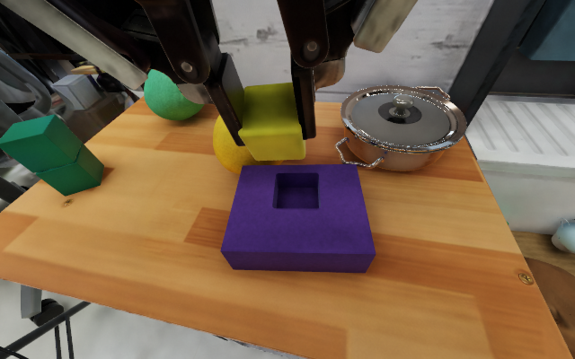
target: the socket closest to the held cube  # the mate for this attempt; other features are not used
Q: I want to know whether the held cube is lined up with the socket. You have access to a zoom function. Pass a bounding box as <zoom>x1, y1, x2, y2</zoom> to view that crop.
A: <zoom>190, 40, 370, 220</zoom>
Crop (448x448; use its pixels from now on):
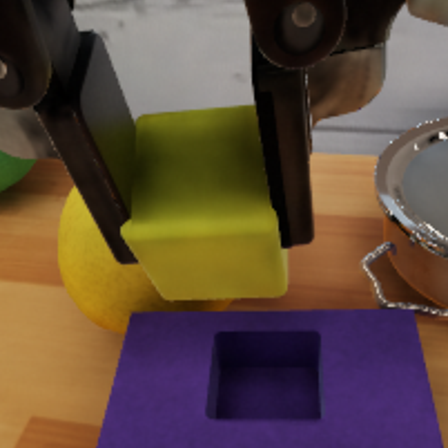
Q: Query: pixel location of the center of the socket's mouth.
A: (265, 372)
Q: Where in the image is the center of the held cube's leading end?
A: (227, 245)
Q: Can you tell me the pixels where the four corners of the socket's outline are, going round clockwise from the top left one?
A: (214, 331), (320, 330), (325, 420), (204, 419)
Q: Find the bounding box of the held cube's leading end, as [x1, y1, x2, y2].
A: [163, 190, 289, 303]
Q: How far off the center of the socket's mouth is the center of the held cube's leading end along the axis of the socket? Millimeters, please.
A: 34.0 mm
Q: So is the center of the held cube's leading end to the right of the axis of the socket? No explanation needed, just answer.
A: No
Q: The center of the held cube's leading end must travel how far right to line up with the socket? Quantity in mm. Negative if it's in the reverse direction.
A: 7.0
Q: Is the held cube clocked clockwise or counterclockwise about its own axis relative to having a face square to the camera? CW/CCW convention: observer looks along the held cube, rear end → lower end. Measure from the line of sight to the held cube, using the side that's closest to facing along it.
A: Clockwise
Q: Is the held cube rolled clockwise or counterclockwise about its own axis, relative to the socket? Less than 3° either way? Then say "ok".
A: ok
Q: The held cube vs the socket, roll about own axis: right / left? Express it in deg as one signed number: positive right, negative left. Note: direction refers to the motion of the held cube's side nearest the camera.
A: -2
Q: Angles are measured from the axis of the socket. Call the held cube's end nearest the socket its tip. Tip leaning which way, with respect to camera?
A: Away from the camera.
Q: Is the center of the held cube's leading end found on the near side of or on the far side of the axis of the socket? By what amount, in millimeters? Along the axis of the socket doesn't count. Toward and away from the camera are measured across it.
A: Far side, 11.6 mm
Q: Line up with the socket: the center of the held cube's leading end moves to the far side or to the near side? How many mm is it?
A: Near side, 11.6 mm
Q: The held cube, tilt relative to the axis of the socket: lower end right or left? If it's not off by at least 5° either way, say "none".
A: Right
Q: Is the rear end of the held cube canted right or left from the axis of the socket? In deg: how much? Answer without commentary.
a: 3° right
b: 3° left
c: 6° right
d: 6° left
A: d
